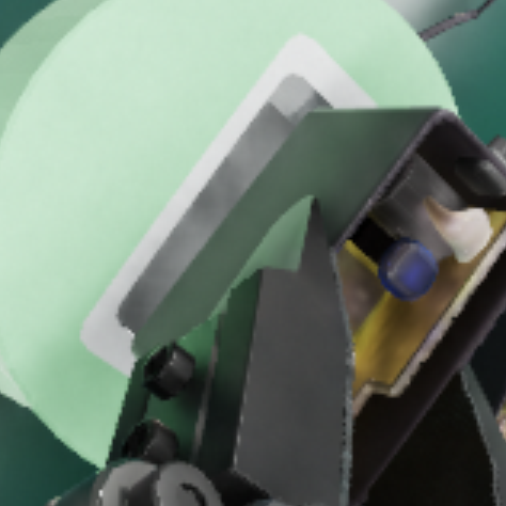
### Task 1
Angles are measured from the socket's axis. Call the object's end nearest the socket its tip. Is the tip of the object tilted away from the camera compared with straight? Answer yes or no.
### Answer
yes
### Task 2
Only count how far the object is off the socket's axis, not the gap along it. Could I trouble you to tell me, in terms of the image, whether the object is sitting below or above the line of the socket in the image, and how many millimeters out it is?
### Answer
Below, 4.3 mm
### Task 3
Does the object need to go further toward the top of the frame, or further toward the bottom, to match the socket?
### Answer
Further toward the top
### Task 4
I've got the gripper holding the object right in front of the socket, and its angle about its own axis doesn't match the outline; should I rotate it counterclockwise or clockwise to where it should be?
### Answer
Rotate it 1.9° counterclockwise.
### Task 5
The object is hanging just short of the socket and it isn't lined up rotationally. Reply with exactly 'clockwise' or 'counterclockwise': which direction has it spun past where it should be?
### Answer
clockwise
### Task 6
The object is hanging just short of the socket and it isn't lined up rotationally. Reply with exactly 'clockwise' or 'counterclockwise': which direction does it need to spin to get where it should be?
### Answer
counterclockwise
